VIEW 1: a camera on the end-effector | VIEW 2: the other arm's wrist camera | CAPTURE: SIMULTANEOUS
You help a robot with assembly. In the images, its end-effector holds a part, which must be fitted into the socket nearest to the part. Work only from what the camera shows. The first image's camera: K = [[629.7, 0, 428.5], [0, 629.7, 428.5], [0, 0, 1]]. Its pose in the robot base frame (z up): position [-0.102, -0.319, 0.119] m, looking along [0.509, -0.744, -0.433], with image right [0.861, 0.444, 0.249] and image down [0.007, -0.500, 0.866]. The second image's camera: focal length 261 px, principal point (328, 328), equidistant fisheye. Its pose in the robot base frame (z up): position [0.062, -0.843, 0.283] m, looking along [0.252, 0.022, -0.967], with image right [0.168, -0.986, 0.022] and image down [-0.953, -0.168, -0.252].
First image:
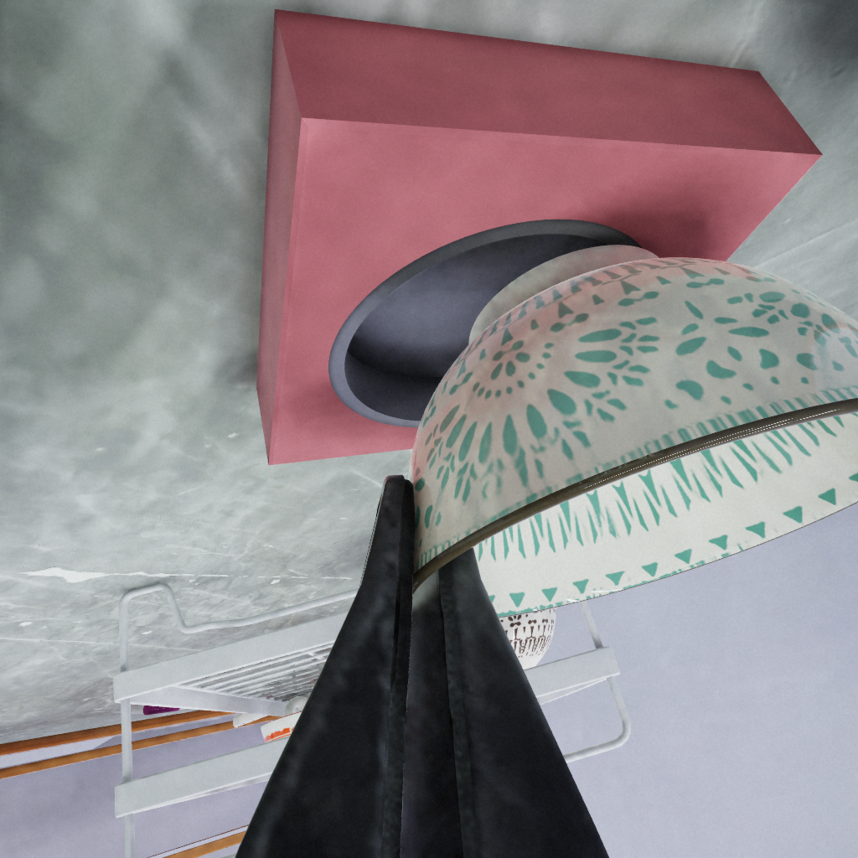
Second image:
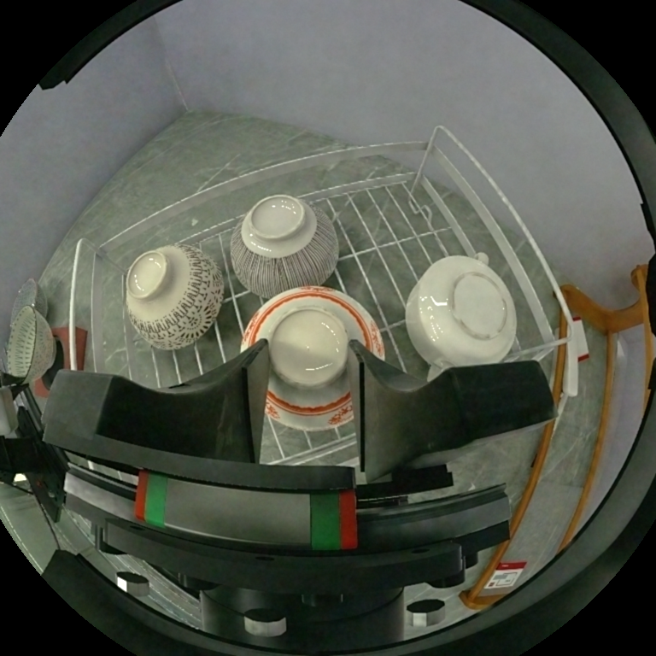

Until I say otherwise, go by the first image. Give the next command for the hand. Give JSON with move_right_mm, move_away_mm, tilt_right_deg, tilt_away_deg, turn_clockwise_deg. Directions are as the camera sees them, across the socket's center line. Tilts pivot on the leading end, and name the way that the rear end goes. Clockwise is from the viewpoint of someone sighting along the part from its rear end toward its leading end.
{"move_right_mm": -20.6, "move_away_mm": 0.8, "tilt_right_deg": 0, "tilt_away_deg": 0, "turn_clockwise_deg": 0}

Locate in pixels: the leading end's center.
(565, 317)

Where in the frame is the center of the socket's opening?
(492, 345)

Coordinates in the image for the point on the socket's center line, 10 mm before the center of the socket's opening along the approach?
(503, 376)

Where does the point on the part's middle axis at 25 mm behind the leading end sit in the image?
(600, 397)

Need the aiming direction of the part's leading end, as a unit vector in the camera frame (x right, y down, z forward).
[-0.24, -0.87, 0.43]

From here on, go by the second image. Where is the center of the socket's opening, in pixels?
(51, 362)

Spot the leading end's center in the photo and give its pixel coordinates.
(48, 352)

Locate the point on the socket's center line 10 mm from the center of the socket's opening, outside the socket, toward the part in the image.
(47, 361)

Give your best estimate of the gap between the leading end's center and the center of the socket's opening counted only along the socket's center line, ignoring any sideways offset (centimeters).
0.1

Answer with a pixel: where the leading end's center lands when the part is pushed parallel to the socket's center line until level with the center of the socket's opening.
(49, 352)

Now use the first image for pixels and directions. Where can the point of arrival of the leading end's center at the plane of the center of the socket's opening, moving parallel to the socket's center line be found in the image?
(564, 313)
